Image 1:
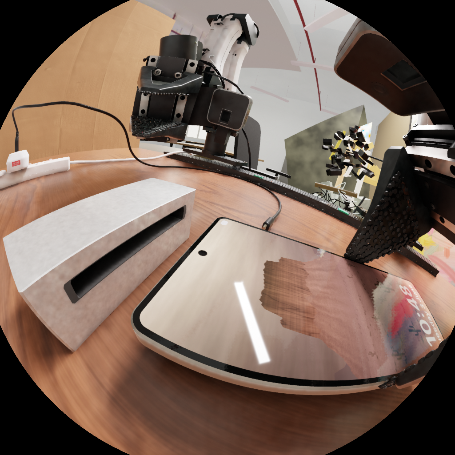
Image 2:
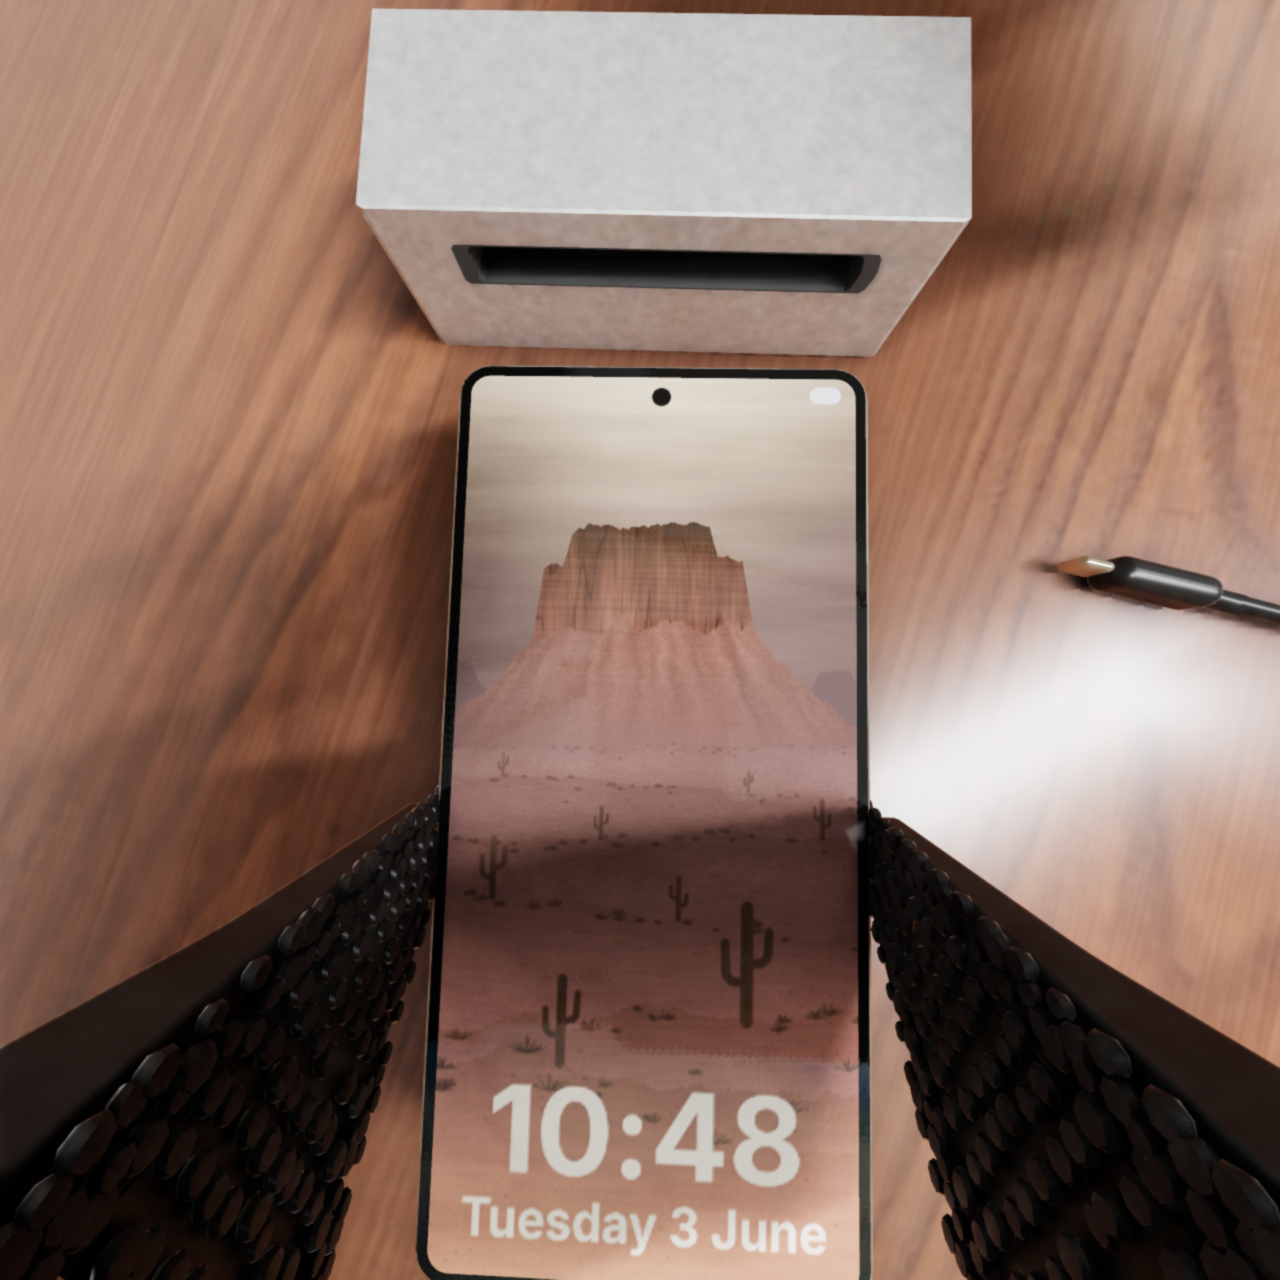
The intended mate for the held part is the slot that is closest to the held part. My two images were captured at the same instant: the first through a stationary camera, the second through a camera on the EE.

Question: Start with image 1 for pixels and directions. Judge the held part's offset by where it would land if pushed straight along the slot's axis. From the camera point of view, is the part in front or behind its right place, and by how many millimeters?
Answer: In front, 1 mm
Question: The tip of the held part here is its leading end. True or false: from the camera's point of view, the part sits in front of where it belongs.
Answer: True
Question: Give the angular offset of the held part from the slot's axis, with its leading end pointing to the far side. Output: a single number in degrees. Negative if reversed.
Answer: -0.4
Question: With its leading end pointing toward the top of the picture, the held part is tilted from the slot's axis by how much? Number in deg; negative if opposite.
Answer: -0.7
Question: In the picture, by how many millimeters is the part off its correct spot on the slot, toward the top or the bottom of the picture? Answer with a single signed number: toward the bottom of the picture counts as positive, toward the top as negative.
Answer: -2 mm
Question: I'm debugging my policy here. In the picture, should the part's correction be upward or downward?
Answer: Downward
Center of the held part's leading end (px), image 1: (187,255)
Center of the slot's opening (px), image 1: (142,239)
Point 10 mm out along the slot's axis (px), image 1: (158,247)
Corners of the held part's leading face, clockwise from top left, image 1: (217,215), (215,228), (132,329), (125,315)
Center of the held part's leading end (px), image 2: (662,377)
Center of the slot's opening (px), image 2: (665,269)
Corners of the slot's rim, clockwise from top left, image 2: (465,246), (866,255), (848,291), (481,282)
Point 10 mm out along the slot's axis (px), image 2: (663,316)
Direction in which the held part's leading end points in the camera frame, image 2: [0.03, -1.00, 0.07]
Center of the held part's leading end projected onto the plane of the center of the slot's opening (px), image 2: (667,260)
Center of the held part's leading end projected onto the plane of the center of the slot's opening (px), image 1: (142,235)
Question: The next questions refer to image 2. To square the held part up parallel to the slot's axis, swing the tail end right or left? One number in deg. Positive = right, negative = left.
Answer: -0.7
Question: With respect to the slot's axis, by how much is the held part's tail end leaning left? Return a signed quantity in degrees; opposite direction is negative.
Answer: -0.7
